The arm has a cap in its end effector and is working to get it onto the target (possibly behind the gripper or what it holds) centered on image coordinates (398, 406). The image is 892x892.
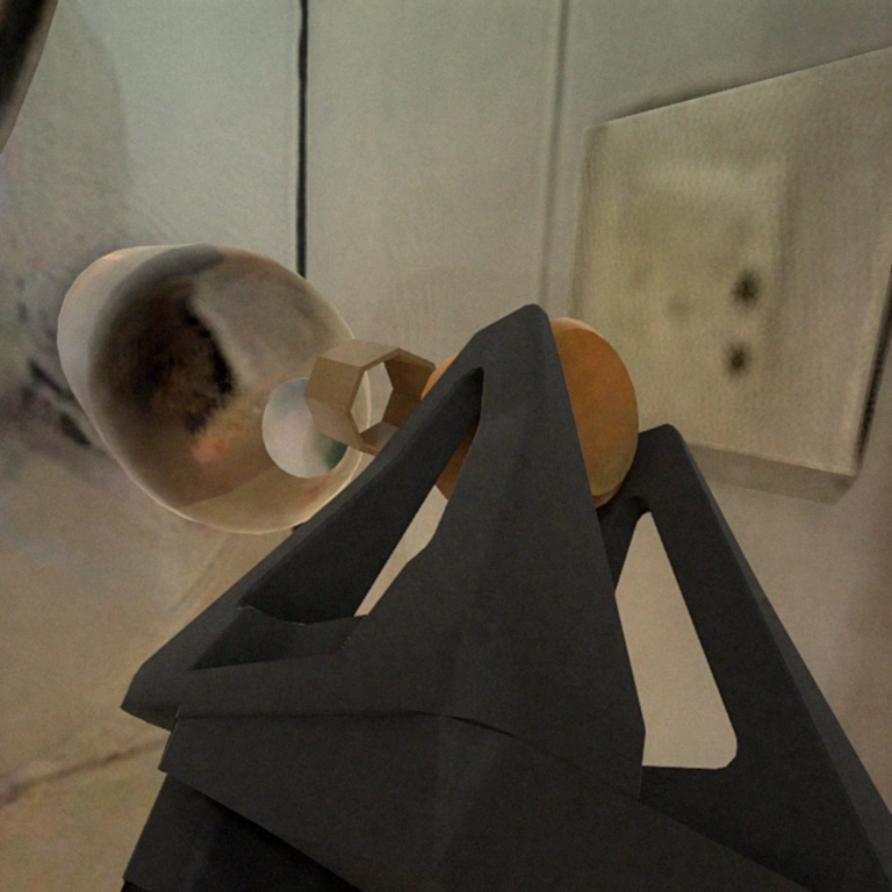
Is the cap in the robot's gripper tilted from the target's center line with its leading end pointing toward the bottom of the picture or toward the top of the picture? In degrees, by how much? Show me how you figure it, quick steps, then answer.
Leading end at [483, 432]
20 mm back along its center line: [556, 422]
If it were straight, that would be at [548, 453]
The difference has a component of 32.5 px toward the top of the picture
At about 5.53 px/mm, that's 32.5 / 5.53 = 5.9 mm
Its back end leans asin(5.9 / 20) = 17° that way, so its leading end points toward the bottom of the picture
Answer: Down, 17 deg
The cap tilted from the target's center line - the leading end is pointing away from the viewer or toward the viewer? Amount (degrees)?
Toward, 1 deg
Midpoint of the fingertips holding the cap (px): [579, 382]
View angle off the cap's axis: 42 deg
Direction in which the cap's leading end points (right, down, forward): [-0.63, 0.08, 0.78]
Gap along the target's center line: 34.4 mm
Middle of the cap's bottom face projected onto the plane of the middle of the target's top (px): [399, 405]
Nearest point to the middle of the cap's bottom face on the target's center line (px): [481, 433]
